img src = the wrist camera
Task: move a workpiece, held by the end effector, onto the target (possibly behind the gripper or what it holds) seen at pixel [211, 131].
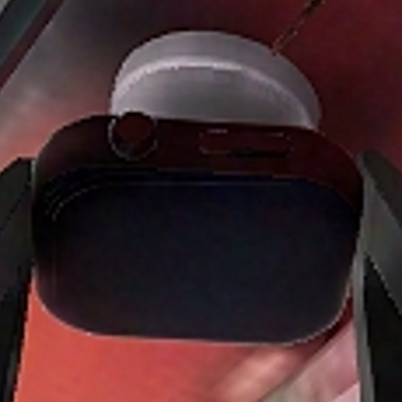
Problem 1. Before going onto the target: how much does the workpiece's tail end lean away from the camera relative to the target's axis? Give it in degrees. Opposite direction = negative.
-2

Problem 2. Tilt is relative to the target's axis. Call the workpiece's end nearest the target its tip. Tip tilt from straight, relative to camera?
2° away from the camera.

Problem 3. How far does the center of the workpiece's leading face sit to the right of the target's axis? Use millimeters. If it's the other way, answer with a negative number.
0.0

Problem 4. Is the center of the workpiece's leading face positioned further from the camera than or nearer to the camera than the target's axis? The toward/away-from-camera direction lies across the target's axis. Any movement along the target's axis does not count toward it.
further

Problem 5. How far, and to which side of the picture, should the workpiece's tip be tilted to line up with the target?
8° to the right

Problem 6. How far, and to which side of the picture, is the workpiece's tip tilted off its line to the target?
8° to the left
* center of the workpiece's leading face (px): (197, 194)
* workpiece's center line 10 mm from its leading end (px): (193, 259)
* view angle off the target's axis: 53°
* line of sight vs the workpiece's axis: 54°
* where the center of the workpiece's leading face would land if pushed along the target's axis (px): (209, 139)
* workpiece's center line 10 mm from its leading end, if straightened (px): (182, 258)
